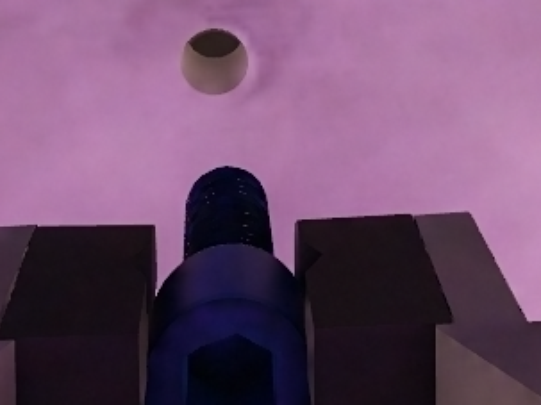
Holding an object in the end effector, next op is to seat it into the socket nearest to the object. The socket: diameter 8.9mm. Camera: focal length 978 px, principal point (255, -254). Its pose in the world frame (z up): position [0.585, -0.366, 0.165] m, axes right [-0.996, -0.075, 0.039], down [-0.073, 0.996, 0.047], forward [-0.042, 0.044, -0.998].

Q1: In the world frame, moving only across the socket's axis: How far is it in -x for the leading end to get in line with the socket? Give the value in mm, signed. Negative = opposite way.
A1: -1

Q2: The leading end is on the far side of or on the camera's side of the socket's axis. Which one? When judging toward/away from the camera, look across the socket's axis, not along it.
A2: Far side

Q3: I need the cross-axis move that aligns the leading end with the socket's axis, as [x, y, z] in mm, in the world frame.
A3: [1.4, -1.2, 0.0]

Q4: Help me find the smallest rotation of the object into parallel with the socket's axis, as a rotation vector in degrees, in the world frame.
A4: [-2, -1, 0]

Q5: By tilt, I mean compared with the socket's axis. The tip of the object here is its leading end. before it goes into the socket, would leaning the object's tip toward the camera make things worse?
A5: no

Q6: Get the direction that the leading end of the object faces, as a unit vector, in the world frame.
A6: [-0.01, 0.03, -1.00]
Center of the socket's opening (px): (214, 62)
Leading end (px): (226, 204)
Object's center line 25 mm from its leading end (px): (227, 365)
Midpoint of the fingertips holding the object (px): (226, 292)

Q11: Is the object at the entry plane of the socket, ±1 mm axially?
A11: No
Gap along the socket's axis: 35 mm
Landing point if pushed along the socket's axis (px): (224, 70)
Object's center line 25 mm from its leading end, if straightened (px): (229, 376)
